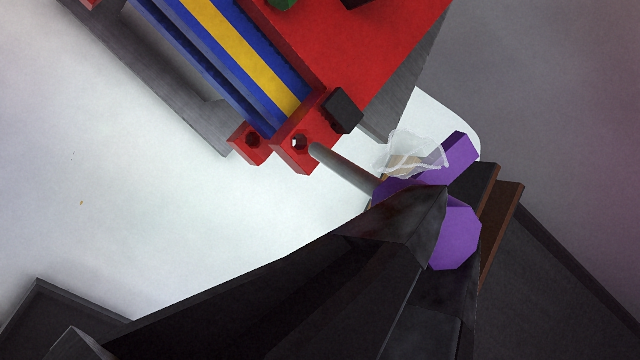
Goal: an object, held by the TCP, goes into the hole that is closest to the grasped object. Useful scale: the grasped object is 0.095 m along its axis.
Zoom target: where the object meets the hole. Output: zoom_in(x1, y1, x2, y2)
zoom_in(260, 80, 390, 210)
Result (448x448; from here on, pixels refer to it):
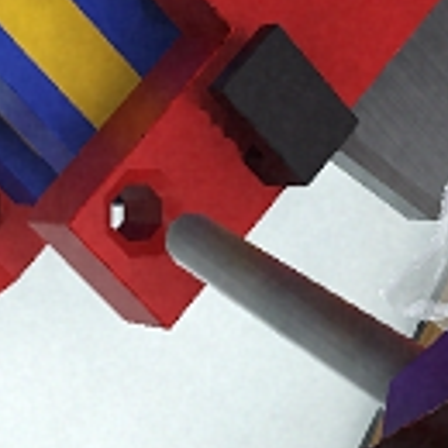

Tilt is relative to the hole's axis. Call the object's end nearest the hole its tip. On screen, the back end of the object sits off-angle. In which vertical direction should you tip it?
Up

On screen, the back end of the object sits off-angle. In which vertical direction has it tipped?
Down

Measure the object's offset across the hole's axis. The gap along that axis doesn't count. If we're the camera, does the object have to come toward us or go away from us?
away from us

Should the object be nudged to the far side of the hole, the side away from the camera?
Yes

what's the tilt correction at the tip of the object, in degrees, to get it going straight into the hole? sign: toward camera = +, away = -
+7°

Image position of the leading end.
(175, 229)

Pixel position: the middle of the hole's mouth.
(144, 213)

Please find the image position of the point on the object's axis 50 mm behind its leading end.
(363, 352)

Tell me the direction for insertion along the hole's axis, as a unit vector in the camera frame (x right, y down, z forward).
[-0.49, -0.09, 0.87]

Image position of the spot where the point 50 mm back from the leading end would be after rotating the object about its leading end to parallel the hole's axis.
(430, 247)

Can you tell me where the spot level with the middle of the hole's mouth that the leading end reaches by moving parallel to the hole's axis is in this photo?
(108, 224)

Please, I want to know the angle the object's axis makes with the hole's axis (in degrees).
13°
